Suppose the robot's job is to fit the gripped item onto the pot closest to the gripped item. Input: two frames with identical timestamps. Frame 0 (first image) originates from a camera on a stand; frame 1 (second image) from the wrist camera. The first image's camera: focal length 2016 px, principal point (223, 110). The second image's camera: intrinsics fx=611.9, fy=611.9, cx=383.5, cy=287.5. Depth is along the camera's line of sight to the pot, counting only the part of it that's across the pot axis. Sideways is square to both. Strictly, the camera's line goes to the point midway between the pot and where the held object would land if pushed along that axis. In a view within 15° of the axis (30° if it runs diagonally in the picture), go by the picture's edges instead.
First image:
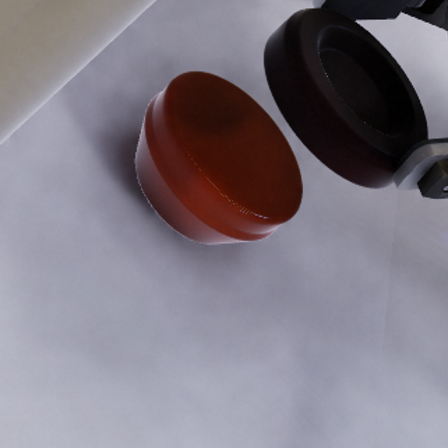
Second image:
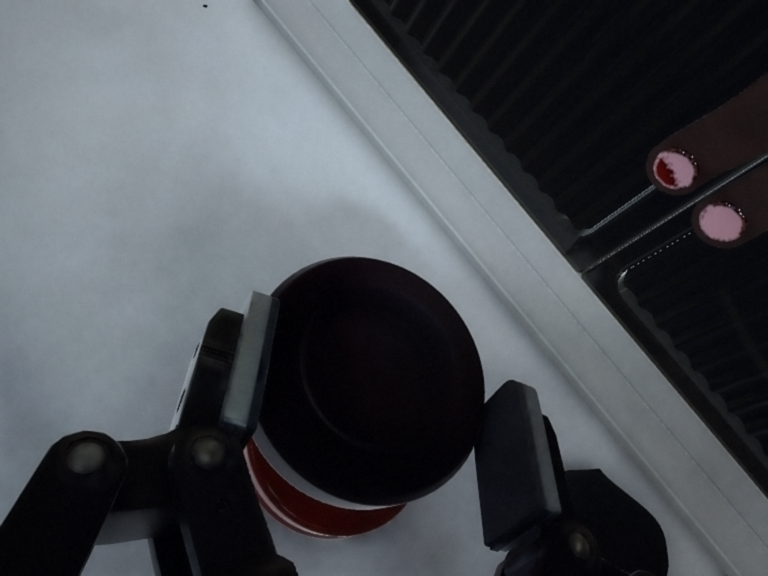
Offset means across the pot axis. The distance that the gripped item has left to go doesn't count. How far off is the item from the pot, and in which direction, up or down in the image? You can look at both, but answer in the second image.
1.8 mm up
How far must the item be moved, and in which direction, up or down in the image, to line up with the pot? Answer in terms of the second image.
1.8 mm down
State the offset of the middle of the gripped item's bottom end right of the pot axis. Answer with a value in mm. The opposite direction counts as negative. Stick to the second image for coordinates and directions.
-13.2
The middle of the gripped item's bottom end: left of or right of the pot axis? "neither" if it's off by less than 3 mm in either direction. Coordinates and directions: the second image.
Left
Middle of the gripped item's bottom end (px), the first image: (331, 109)
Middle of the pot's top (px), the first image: (237, 143)
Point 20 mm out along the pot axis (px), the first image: (275, 112)
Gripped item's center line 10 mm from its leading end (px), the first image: (351, 93)
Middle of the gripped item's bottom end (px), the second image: (356, 384)
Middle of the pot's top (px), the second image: (343, 431)
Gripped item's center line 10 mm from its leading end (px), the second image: (371, 373)
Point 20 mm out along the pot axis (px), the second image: (368, 416)
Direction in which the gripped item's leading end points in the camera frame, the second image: [-0.42, 0.41, 0.81]
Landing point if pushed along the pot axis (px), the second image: (306, 421)
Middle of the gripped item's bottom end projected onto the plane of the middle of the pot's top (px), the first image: (251, 175)
